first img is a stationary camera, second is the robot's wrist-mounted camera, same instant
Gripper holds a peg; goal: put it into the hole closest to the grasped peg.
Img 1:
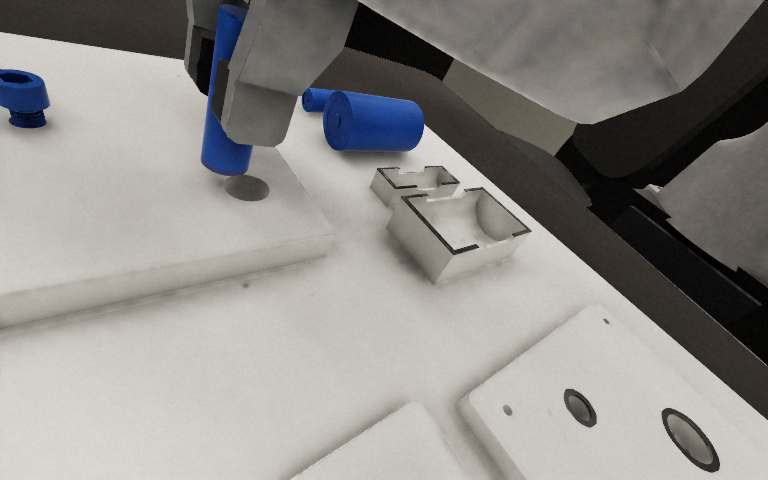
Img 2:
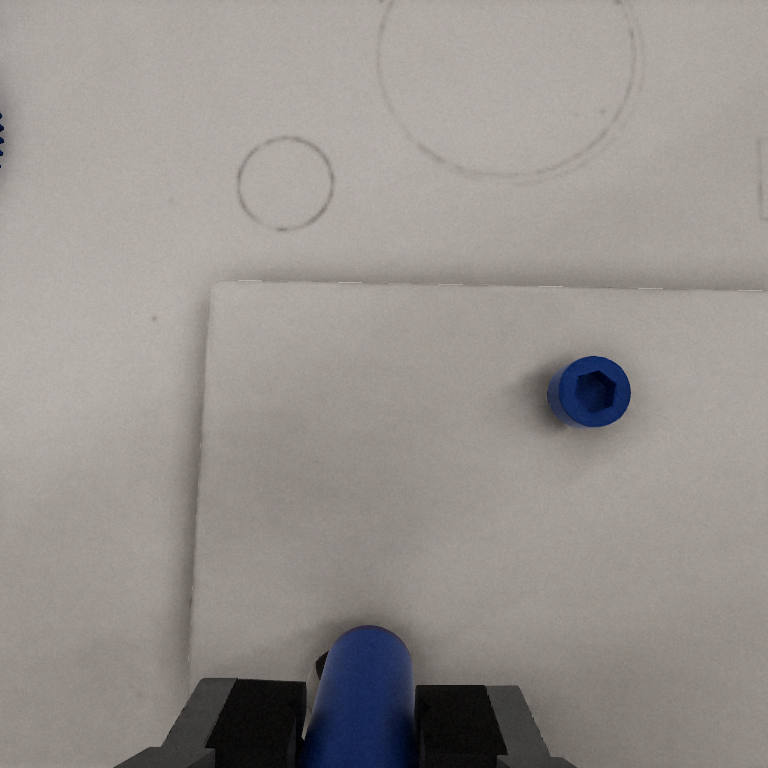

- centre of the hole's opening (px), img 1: (247,187)
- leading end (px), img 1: (224,164)
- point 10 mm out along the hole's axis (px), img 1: (250,165)
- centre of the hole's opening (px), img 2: (348,690)
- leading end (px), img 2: (369,668)
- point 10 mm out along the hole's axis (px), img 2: (343,715)
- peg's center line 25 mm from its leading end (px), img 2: (360,754)
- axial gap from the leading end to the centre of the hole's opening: 8 mm
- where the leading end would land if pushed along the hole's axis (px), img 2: (371,651)
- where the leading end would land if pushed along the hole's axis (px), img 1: (223,181)
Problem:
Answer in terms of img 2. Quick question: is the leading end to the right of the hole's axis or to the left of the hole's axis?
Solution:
right
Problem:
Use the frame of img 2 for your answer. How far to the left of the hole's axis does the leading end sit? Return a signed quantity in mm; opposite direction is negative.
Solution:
-3
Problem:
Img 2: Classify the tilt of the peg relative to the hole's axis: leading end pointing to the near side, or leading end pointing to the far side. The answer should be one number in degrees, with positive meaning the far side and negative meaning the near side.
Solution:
-4
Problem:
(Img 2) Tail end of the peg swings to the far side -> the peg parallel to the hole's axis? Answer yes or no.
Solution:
no
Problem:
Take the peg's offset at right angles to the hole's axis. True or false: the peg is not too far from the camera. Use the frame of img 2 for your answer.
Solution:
True
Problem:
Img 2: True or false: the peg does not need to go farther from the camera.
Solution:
False
